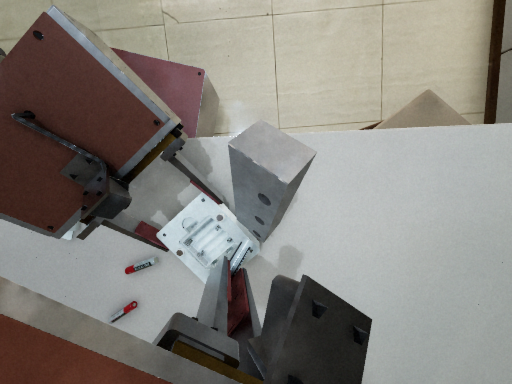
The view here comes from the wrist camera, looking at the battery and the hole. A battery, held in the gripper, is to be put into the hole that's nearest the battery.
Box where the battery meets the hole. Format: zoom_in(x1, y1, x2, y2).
zoom_in(200, 190, 300, 290)
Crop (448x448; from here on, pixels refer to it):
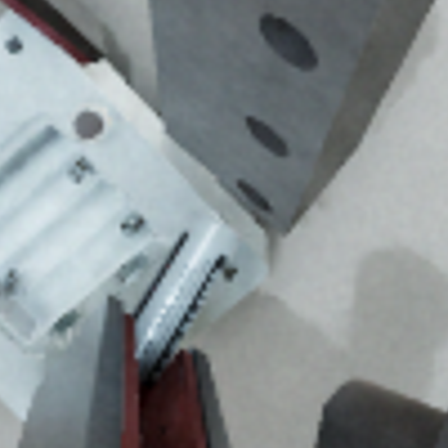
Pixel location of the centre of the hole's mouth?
(267, 137)
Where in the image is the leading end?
(220, 221)
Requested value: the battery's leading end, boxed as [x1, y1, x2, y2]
[197, 206, 243, 236]
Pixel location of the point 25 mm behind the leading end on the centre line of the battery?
(145, 346)
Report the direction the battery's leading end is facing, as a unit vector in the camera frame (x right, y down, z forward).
[0.52, -0.80, 0.31]
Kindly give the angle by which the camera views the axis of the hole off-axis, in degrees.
71.2 degrees
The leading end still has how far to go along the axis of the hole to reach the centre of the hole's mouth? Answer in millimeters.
17 mm
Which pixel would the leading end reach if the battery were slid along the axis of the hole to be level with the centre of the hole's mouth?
(277, 155)
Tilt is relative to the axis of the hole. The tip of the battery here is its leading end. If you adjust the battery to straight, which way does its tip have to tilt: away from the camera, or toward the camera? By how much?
Away from the camera, 8.6 degrees
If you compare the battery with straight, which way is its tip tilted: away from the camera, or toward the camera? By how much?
Toward the camera, 8.6 degrees
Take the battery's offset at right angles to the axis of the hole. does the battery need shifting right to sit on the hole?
no
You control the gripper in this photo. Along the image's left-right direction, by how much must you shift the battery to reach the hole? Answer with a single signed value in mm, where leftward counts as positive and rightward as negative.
+4 mm
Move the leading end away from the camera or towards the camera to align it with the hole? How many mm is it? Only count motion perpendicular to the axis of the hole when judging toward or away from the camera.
Unclear from this view: somewhere between 14 mm towards and 2 mm towards. A closer look or another angle would help.
